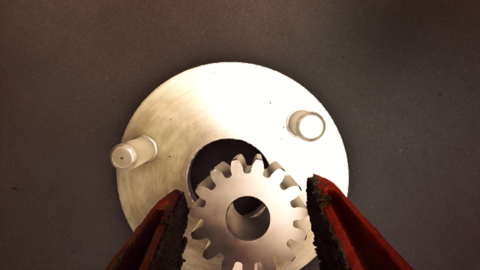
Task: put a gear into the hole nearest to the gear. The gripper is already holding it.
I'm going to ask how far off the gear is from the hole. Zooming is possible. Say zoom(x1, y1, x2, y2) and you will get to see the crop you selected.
zoom(130, 20, 380, 270)
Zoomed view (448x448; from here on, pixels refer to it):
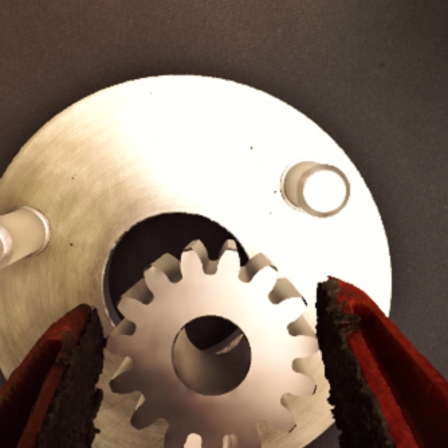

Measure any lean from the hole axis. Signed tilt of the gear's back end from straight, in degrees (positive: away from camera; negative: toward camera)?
-7°

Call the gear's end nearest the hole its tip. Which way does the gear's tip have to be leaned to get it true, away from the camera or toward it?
Toward

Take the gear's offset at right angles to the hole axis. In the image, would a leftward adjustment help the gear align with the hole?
Yes

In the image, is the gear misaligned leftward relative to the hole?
No

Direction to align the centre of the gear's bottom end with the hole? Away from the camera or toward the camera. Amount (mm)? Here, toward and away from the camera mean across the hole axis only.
away, 5.0 mm

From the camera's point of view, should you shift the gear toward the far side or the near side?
The far side

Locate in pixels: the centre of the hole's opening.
(178,289)

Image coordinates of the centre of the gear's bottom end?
(214,323)

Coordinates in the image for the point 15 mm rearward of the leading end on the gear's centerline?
(212,340)

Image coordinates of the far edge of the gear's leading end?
(196,406)

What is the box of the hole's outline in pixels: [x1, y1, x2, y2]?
[102, 212, 255, 362]

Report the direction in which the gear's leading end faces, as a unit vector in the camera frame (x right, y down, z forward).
[0.06, 0.00, 1.00]

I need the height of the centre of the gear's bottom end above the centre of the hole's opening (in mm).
36.3 mm

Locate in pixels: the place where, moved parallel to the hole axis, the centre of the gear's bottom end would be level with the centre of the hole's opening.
(217,282)

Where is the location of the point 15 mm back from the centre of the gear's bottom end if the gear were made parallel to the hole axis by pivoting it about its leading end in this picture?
(212,348)
